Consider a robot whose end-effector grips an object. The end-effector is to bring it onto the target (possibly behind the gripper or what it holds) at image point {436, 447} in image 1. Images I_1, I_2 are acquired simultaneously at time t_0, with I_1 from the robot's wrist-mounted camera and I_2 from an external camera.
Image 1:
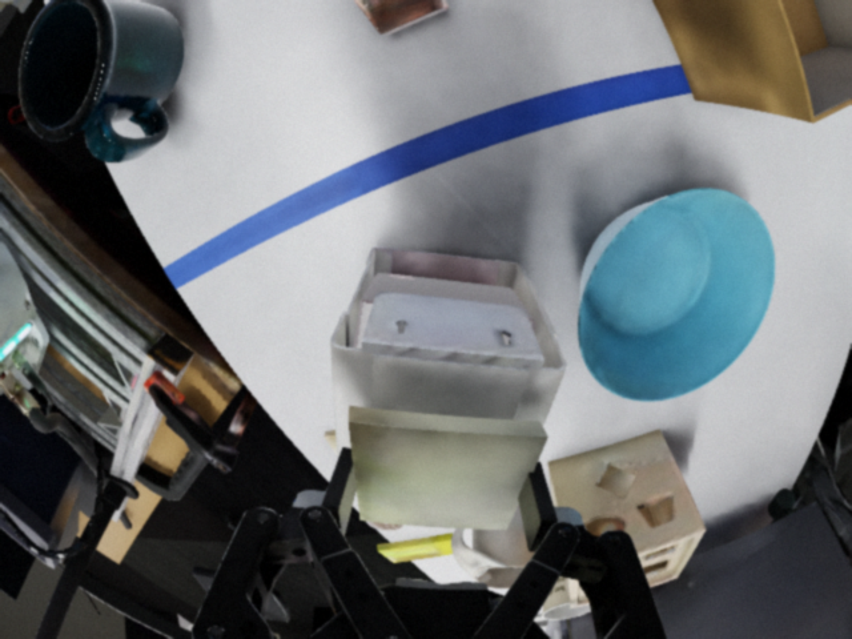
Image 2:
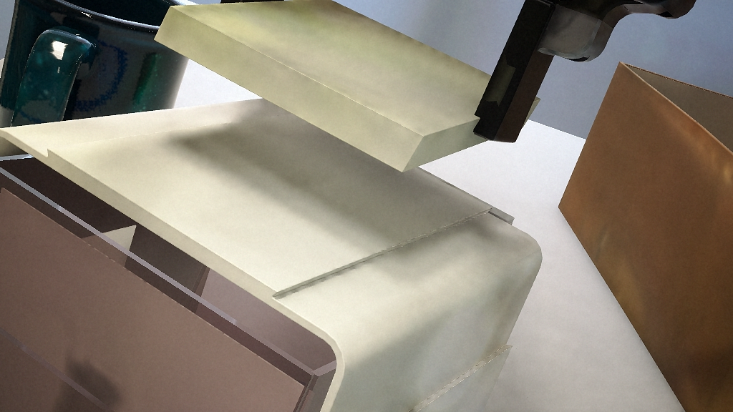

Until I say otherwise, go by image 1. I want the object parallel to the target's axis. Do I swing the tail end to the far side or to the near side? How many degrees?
Near side, 1 deg

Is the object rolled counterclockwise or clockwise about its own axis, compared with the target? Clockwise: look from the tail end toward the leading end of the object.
Counterclockwise

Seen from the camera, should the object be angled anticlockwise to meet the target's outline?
No

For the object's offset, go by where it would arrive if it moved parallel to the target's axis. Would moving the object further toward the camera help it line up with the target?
No

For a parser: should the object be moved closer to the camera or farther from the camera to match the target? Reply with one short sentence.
It should be moved farther from the camera.

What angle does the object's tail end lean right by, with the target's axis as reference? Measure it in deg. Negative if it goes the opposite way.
0
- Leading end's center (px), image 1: (438, 472)
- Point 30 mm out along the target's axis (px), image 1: (436, 493)
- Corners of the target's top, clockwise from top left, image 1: (370, 355), (530, 371), (481, 505), (369, 497)
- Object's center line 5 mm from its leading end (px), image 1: (438, 480)
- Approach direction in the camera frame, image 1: [0.03, -0.52, 0.85]
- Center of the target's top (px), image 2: (296, 180)
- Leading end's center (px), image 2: (350, 86)
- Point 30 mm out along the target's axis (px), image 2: (331, 78)
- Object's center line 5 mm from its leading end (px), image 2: (356, 70)
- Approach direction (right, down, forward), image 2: [-0.32, 0.88, 0.36]
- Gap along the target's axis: 2.65 cm
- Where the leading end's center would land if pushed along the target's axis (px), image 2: (321, 172)
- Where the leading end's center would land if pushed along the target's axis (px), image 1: (438, 431)

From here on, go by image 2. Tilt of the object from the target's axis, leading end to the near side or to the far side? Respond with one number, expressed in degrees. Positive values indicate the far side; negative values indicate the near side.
1
